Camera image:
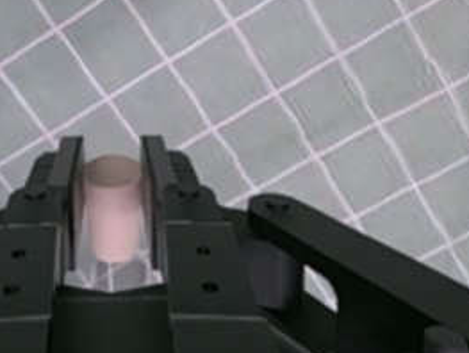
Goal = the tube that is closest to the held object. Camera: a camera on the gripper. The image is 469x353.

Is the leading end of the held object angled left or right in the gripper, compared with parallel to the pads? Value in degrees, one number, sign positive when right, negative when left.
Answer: 0

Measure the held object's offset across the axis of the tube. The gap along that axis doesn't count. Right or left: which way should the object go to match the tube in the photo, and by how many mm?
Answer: Right, 1.8 mm

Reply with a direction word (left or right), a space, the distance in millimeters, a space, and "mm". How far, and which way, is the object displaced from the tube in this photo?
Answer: left 1.8 mm

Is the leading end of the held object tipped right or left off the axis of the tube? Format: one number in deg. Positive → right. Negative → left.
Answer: 0

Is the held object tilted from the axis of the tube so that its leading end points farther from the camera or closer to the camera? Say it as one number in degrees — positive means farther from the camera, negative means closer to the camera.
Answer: -1
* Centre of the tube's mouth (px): [120, 271]
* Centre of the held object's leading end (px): [114, 246]
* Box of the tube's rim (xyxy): [94, 251, 146, 292]
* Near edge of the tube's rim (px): [120, 292]
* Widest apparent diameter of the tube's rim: 52 px
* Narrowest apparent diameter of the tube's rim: 41 px
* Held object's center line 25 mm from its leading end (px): [112, 177]
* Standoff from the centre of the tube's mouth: 10.2 mm
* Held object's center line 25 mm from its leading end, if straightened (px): [112, 178]
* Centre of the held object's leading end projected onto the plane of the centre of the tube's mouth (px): [114, 271]
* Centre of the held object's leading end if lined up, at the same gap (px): [119, 245]
